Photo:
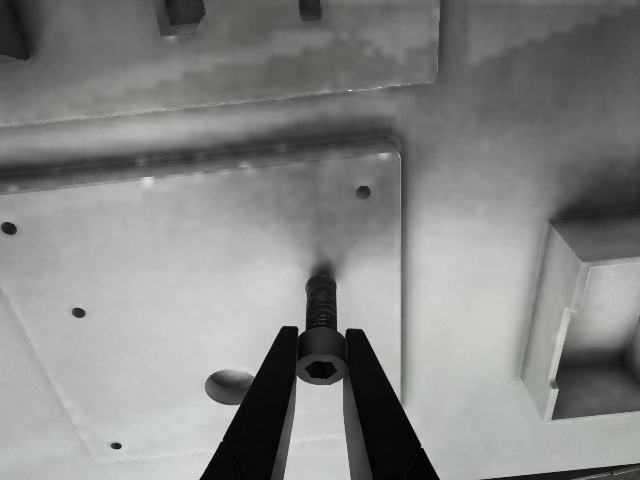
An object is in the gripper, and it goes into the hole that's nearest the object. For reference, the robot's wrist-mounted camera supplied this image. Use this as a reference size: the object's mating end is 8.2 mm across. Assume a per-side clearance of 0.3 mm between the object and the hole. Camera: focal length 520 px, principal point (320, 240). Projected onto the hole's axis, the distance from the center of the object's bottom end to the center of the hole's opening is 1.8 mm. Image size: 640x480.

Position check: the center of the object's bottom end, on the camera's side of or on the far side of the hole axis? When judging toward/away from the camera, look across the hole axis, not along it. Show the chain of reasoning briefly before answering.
Leading end at (321, 286), hole at (321, 287)
Gap along the axis ≈ 1.8 mm
Pushed straight in, it lands at (321, 282)
Its miss has a component of 5.4 px towards the camera
Scale that way ≈ 2.77 px/mm
Offset = 5.4 / 2.77 = 1.9 mm
=> Camera's side

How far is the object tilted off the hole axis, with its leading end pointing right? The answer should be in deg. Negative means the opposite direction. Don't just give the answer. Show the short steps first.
Leading end at (321, 286)
20 mm back along its center line: (321, 342)
If it were straight, that would be at (326, 336)
The difference has a component of 5.8 px left
At about 4.01 px/mm, that's 5.8 / 4.01 = 1.4 mm
Its tail end leans asin(1.4 / 20) = 4° that way, so its leading end points right
=> +4

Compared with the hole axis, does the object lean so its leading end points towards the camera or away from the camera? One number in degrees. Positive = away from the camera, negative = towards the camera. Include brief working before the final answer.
Leading end at (321, 286)
20 mm back along its center line: (321, 342)
If it were straight, that would be at (326, 336)
The difference has a component of 6.0 px away from the camera
At about 2.92 px/mm, that's 6.0 / 2.92 = 2.1 mm
Its tail end leans asin(2.1 / 20) = 6° that way, so its leading end points towards the camera
=> -6

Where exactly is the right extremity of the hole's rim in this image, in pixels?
(336, 286)

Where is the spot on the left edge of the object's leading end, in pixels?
(306, 286)

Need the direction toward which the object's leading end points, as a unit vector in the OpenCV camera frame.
[0.01, -0.64, 0.77]
